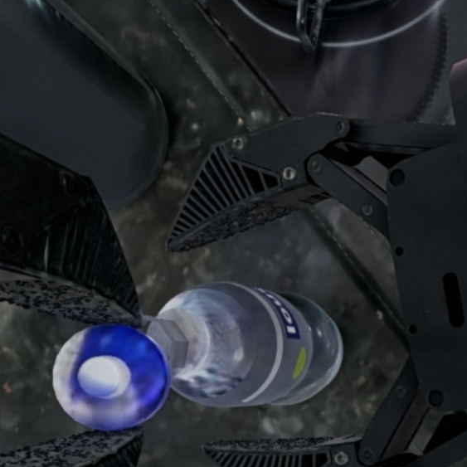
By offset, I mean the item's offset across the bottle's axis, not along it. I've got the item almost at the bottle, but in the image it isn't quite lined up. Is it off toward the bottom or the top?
bottom
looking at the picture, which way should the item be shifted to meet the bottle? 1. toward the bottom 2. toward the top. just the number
2
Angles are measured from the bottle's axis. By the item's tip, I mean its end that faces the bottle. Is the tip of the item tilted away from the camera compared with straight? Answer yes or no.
yes
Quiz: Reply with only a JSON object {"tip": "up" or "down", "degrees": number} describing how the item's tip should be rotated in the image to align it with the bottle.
{"tip": "up", "degrees": 2}
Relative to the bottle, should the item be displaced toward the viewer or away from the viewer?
Away from the viewer
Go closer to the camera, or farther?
Farther.
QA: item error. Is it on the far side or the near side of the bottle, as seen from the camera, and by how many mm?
Near side, 8 mm
